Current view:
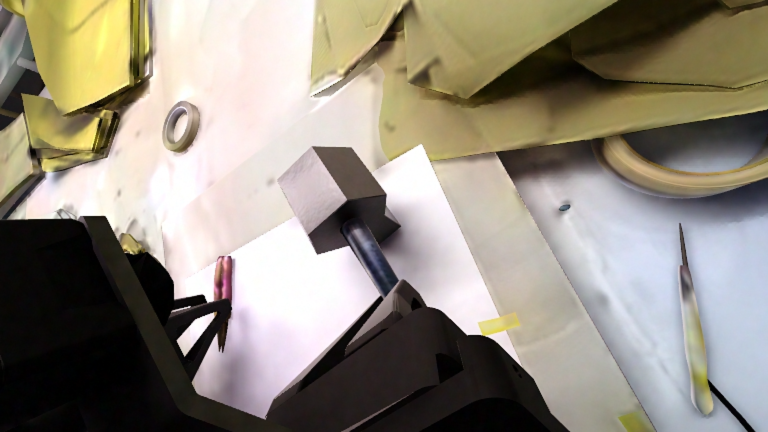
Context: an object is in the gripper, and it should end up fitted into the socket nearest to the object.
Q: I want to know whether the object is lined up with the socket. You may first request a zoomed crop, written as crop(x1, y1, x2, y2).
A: crop(300, 180, 420, 300)
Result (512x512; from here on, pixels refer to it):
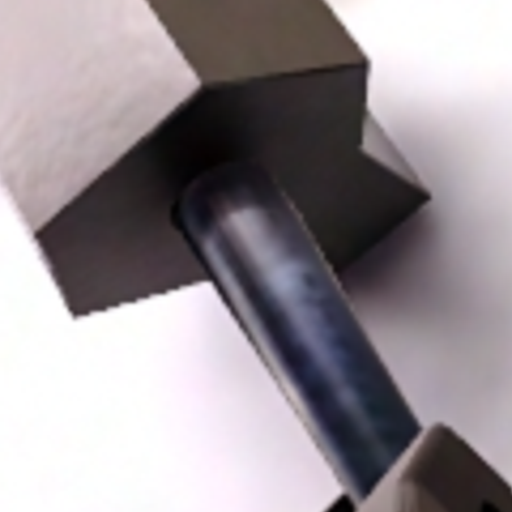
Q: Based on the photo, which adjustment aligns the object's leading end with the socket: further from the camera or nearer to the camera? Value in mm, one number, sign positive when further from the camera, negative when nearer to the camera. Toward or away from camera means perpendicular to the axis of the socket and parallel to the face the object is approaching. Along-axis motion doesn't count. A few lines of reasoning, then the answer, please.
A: Leading end at (217, 187), socket at (218, 196)
Gap along the axis ≈ 1.3 mm
Pushed straight in, it lands at (212, 180)
Its miss has a component of 16.4 px nearer to the camera
Scale that way ≈ 2.84 px/mm
Offset = 16.4 / 2.84 = 5.8 mm
So: 5.8
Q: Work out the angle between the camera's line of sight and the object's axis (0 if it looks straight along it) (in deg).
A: 65
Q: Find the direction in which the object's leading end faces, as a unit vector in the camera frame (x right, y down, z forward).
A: [-0.52, -0.76, 0.38]
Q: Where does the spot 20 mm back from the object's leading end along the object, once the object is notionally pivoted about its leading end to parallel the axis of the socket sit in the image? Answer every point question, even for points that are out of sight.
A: (287, 295)
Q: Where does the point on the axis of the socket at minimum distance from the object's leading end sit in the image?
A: (222, 202)
